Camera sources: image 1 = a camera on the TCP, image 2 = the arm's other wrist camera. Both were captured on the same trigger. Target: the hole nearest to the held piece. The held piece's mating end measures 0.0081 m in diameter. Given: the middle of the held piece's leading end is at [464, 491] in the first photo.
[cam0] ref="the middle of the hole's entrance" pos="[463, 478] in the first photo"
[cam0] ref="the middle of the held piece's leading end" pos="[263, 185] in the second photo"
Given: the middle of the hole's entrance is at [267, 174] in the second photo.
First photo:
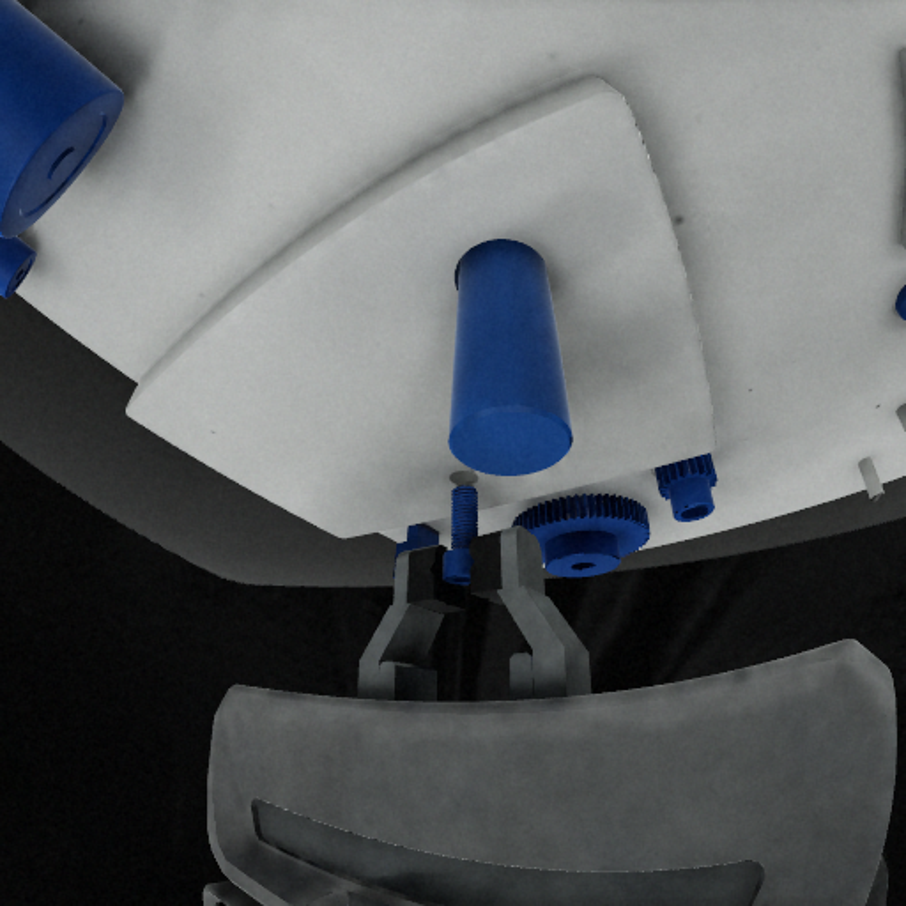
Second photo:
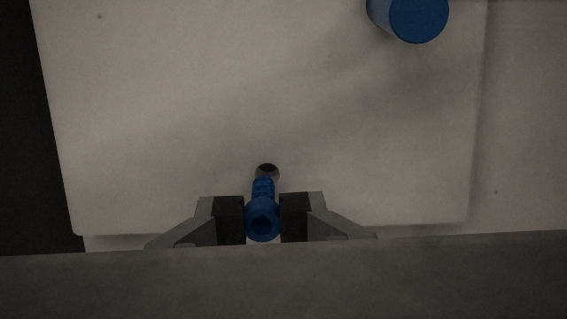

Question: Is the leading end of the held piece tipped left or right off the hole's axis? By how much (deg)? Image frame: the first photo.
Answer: left, 2°

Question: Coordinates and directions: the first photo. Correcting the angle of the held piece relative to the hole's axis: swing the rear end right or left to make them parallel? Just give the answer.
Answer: left

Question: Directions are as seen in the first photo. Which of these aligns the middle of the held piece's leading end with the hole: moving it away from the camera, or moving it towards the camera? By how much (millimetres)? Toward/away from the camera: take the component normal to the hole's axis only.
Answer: towards, 3 mm

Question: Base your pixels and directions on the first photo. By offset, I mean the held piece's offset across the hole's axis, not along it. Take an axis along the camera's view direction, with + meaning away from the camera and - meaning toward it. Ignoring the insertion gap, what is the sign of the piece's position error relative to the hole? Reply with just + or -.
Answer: +

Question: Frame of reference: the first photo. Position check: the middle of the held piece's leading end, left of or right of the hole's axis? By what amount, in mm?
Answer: 0 mm

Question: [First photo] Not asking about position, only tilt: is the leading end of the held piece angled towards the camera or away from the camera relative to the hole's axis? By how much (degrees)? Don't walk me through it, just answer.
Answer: towards, 3°

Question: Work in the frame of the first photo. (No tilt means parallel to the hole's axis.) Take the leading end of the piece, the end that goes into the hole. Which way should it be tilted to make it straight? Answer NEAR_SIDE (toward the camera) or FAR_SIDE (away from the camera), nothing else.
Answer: FAR_SIDE

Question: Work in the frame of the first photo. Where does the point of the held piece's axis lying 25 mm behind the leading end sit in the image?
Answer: [465, 569]

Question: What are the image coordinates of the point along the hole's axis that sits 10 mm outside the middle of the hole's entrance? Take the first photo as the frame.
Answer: [462, 508]

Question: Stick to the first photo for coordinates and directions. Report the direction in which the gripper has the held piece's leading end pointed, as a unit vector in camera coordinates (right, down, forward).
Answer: [0.00, -0.87, 0.49]

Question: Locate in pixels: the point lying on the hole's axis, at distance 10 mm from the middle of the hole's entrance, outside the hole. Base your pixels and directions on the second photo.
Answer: [266, 185]

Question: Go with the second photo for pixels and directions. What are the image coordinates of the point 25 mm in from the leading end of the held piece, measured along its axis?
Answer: [262, 220]

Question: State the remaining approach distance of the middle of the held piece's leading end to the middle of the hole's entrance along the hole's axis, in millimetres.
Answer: 3 mm

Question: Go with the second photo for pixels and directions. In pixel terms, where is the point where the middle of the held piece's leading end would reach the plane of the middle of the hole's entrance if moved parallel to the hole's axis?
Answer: [263, 182]

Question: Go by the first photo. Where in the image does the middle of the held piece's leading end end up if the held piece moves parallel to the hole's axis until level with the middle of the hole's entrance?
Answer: [465, 483]

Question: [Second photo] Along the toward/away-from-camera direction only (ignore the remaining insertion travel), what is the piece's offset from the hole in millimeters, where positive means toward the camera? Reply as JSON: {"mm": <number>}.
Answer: {"mm": -3}

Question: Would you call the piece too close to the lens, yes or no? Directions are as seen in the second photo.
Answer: No
